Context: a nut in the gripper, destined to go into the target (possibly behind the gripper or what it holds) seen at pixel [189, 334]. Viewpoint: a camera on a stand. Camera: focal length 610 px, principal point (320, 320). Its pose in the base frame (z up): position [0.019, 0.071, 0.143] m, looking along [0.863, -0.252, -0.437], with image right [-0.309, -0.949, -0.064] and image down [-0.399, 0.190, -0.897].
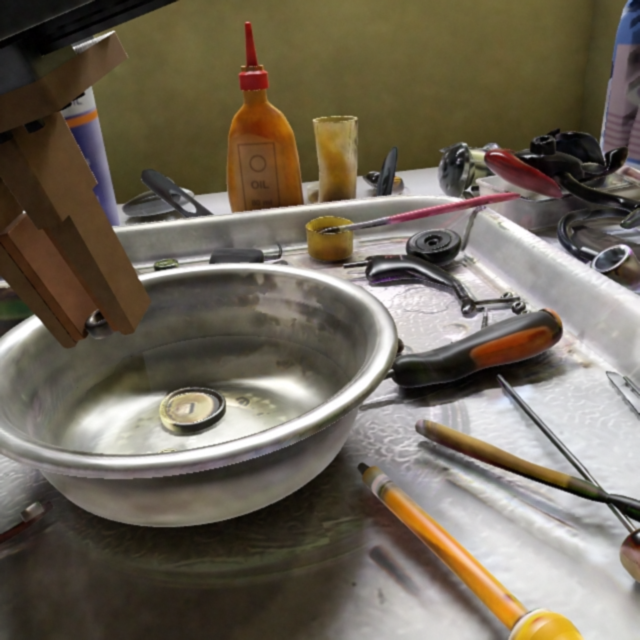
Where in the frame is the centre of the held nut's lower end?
(108, 327)

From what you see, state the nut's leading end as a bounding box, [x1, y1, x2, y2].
[92, 315, 125, 339]

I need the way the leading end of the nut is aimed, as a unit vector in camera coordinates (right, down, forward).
[0.35, 0.75, 0.57]

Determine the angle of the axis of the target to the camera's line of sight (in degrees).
64

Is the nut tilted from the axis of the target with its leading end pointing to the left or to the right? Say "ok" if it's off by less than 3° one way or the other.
Right

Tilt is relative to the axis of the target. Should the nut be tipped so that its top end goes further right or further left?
right

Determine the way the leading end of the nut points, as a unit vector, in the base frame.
[0.08, -0.33, -0.94]

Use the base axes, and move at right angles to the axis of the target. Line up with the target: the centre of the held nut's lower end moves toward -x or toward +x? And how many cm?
2.95 cm +x

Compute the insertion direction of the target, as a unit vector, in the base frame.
[0.00, 0.00, -1.00]

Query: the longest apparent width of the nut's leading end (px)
39

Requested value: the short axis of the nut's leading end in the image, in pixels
16

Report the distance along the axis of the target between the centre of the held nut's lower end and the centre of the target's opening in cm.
2.12 cm

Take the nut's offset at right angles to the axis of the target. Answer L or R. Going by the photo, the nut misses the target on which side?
L

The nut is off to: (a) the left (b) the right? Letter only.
a

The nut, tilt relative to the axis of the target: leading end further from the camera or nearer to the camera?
Further

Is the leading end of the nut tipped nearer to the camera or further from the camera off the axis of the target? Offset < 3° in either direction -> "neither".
Further

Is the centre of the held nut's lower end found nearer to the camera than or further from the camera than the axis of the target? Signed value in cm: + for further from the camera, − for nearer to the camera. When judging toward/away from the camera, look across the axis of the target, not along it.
-2.93

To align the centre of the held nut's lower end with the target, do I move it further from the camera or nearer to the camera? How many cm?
2.93 cm further
